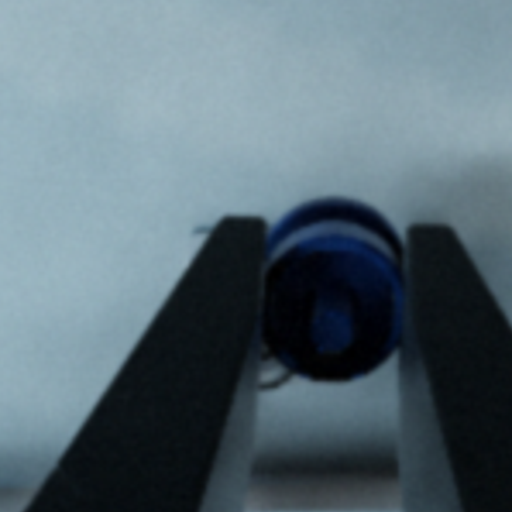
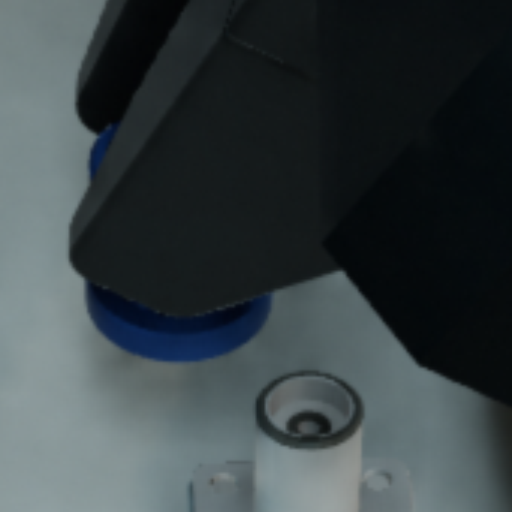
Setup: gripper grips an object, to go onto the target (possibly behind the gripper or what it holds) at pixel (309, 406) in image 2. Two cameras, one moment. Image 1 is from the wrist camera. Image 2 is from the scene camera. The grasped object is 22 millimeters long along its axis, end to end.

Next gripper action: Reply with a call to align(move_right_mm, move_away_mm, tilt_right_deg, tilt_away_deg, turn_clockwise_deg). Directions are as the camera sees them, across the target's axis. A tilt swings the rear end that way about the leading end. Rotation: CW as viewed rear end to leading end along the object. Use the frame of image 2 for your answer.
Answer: align(10.2, -6.6, 0, 0, 0)
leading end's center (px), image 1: (332, 267)
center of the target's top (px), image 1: (261, 351)
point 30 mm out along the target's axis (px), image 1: (244, 464)
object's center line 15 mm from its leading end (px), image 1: (333, 310)
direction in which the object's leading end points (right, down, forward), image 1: [-0.06, -0.07, 1.00]
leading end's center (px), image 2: (179, 301)
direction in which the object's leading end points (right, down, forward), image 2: [-0.11, 0.71, 0.70]
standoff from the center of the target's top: 5 mm
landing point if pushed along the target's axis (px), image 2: (179, 345)
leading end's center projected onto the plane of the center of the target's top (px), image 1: (332, 255)
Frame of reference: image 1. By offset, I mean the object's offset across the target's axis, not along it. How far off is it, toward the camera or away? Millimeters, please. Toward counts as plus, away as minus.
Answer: +10 mm
